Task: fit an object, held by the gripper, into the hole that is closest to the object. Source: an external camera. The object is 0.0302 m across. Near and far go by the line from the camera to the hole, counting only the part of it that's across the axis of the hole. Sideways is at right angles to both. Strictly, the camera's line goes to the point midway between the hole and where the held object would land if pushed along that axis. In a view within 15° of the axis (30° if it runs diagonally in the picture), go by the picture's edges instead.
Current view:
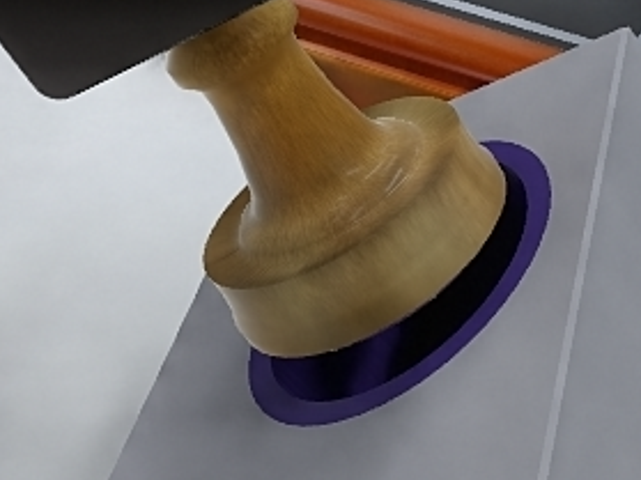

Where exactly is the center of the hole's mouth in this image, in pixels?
(396,272)
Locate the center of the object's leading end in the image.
(378,254)
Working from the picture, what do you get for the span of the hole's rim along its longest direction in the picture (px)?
317 px
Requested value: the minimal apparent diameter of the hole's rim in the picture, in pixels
153 px
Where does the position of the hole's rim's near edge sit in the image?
(453,334)
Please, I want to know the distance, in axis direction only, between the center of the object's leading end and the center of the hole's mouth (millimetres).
4 mm
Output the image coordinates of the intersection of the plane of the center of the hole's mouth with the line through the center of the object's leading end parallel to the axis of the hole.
(402,280)
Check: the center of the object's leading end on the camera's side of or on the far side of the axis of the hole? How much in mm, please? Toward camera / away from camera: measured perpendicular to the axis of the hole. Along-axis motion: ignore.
Camera's side, 2 mm
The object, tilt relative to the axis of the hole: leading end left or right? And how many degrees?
Left, 7.0°
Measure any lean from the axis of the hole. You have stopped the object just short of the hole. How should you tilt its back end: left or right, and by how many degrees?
Left, 7.0°
